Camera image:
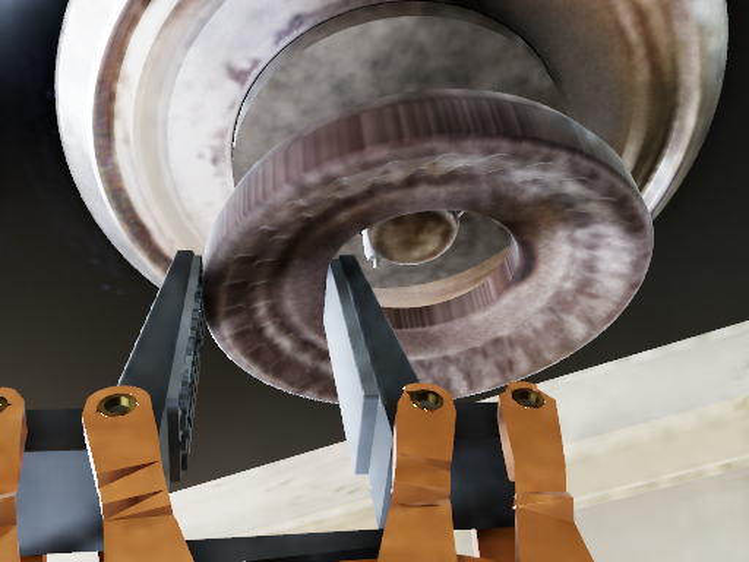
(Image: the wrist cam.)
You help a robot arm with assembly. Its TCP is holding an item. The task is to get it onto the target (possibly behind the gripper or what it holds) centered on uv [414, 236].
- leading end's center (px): [418, 254]
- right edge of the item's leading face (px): [619, 214]
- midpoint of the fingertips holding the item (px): [267, 290]
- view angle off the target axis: 45.2°
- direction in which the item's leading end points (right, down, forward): [-0.11, -0.80, 0.59]

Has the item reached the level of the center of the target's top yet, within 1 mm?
no
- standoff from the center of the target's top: 1.01 cm
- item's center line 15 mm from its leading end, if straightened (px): [426, 293]
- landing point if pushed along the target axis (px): [413, 230]

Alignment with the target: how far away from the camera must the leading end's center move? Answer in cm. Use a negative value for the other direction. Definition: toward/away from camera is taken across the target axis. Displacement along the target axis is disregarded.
+0.25

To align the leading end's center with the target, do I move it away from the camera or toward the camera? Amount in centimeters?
away, 0.25 cm

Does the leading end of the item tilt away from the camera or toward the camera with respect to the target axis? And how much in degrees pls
toward, 5.0°

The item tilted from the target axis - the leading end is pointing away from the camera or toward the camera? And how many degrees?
toward, 5.0°
